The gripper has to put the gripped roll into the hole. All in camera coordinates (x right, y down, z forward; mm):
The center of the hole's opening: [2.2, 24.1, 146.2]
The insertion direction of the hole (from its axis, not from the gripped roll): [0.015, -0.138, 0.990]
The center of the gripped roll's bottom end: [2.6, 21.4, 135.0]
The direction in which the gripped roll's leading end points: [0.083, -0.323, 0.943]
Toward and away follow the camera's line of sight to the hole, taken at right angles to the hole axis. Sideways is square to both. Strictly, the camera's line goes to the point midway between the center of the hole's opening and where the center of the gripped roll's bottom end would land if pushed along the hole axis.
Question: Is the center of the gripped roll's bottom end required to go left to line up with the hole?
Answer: Yes
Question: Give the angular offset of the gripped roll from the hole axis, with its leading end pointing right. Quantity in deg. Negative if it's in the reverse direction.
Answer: 4
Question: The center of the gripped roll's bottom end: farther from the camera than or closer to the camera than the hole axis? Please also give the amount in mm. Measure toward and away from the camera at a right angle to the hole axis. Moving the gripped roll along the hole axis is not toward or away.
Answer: 4.2 mm closer
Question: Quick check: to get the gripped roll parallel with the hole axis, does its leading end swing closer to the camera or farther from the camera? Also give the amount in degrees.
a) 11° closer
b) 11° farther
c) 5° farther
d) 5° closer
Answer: b
